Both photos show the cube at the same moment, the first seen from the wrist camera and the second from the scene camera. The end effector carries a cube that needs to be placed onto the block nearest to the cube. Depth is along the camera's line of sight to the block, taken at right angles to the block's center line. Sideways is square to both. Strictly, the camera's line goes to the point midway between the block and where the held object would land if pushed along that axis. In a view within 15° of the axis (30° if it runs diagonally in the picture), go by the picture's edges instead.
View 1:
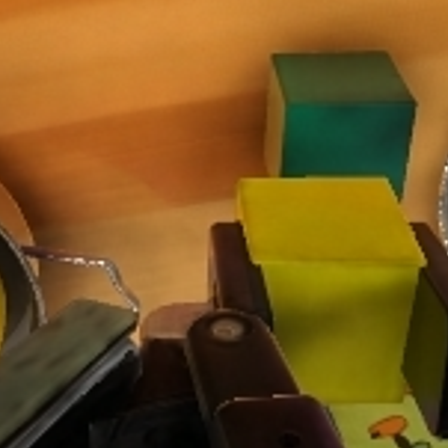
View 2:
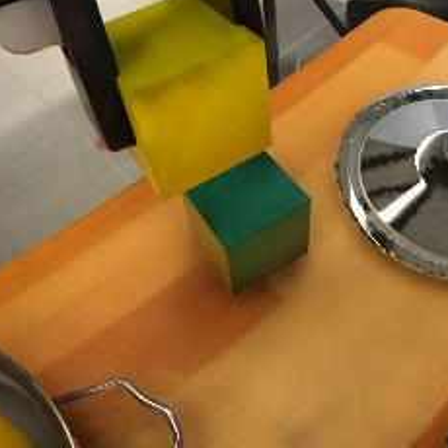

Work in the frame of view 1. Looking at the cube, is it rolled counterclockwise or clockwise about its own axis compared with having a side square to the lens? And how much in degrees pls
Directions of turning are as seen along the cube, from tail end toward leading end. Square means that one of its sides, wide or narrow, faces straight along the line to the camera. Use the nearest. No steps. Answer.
17° clockwise
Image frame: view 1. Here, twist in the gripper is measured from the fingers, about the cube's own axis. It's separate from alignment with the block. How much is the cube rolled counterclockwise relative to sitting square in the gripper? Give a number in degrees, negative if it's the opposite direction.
1
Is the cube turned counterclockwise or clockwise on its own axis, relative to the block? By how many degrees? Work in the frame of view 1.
0°
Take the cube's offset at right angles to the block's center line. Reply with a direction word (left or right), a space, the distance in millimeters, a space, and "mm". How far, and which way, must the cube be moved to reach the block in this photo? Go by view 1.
right 13.0 mm
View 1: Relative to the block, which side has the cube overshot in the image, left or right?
Left
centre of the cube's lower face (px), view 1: [306, 244]
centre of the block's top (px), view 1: [345, 162]
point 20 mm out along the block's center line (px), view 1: [363, 209]
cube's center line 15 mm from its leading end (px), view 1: [318, 289]
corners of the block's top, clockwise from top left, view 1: [285, 102], [419, 101], [400, 217], [276, 218]
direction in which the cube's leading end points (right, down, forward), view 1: [-0.01, -0.49, 0.87]
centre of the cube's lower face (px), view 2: [188, 136]
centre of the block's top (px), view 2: [243, 190]
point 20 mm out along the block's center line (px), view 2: [238, 143]
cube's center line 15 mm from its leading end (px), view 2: [177, 87]
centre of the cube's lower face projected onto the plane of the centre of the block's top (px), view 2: [204, 213]
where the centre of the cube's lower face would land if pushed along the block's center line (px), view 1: [285, 165]
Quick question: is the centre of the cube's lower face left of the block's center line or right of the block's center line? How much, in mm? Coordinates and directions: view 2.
12.1 mm left
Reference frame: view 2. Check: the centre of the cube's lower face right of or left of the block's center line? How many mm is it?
12.1 mm left
